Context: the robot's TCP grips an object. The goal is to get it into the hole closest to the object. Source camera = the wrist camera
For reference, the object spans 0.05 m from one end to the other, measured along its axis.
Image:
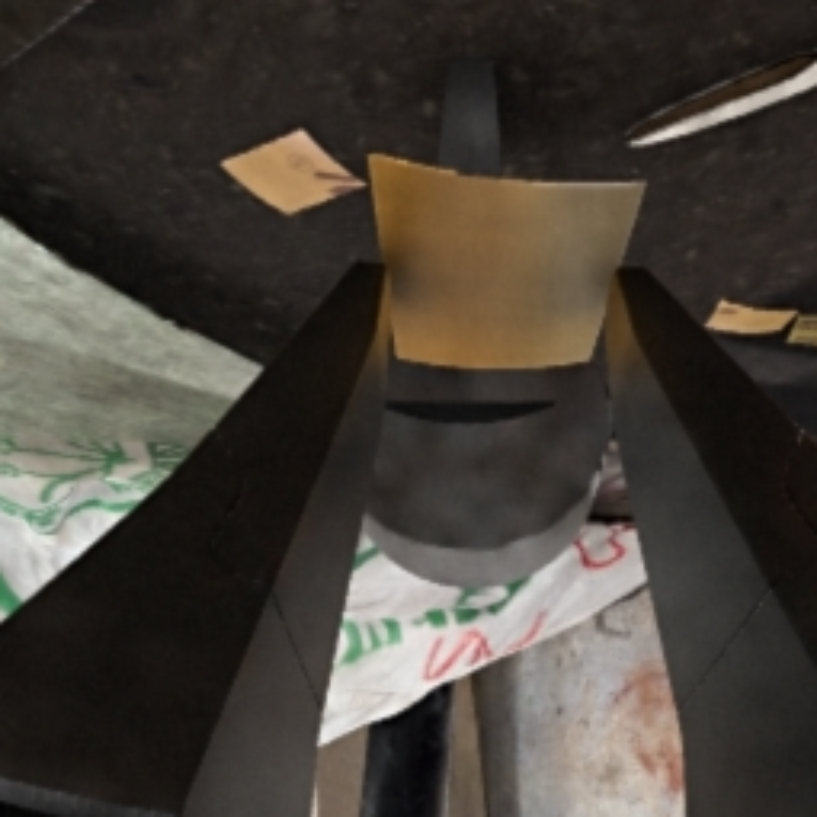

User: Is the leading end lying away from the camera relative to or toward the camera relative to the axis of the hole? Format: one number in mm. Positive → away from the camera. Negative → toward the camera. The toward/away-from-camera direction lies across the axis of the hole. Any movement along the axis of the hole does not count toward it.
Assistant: -4
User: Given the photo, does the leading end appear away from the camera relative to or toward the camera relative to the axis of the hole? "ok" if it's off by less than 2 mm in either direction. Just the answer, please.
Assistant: Toward
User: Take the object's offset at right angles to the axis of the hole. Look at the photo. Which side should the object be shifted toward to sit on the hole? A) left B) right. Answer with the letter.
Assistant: A
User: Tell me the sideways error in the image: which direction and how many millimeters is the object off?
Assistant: Right, 5 mm
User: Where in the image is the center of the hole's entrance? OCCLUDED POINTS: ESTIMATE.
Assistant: [465, 413]
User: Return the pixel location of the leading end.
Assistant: [493, 365]
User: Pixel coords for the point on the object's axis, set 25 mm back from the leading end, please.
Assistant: [492, 282]
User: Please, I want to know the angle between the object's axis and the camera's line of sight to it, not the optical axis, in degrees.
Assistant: 24
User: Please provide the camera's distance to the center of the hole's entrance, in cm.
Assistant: 16.8 cm
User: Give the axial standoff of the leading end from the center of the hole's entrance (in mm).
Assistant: 29
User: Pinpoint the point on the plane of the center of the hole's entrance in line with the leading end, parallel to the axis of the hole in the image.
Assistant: [495, 433]
